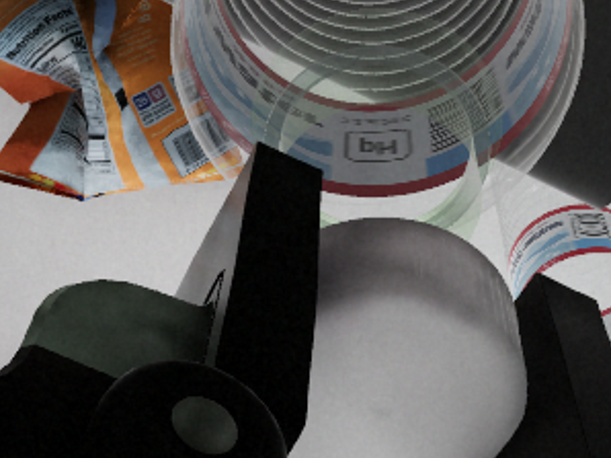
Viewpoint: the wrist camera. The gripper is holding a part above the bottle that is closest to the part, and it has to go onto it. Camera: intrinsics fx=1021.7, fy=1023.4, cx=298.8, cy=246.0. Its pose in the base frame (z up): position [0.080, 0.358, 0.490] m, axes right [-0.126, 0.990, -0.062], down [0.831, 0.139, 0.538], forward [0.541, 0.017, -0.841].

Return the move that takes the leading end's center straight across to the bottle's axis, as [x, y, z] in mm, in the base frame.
[-4.1, -1.1, 0.0]

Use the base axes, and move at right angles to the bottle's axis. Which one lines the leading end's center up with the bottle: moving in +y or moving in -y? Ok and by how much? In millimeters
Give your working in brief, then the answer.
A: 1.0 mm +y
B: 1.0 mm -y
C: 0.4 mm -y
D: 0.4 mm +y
Move right ≈ -0.3 mm, along [-0.17, 0.99, 0.00]
Move away from the camera ≈ -4.2 mm, along [0.99, 0.17, 0.00]
y: -0.3 × 0.99 + -4.2 × 0.17 = -1.0 mm
=> B

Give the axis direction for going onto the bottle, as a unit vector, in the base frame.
[0.00, 0.00, -1.00]

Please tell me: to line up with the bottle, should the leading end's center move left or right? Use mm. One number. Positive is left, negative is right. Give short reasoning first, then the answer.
Leading end at (380,333), bottle at (376,157)
Gap along the axis ≈ 30.1 mm
Pushed straight on, it lands at (378,186)
Its miss has a component of 2.7 px right
Scale that way ≈ 8.07 px/mm
Offset = 2.7 / 8.07 = 0.3 mm
=> 0.3

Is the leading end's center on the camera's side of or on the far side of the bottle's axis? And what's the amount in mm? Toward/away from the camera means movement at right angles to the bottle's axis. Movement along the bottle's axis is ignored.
4.2 mm to the far side

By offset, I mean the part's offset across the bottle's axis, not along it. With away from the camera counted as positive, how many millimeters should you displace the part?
-4.2 mm

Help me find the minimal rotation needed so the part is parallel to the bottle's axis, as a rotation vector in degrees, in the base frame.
[0, 0, 0]

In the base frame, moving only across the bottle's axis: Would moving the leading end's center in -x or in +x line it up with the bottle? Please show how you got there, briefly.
Move right ≈ -0.3 mm, along [-0.17, 0.99, 0.00]
Move away from the camera ≈ -4.2 mm, along [0.99, 0.17, 0.00]
x: -0.3 × -0.17 + -4.2 × 0.99 = -4.1 mm
=> -x
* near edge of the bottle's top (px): (375,48)
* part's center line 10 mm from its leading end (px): (381,398)
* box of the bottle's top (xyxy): [263, 49, 491, 252]
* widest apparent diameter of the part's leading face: 271 px
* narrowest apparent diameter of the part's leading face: 216 px
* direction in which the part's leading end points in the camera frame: [0.05, -0.54, 0.84]
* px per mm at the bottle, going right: 8.1
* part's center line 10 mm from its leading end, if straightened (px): (380,399)
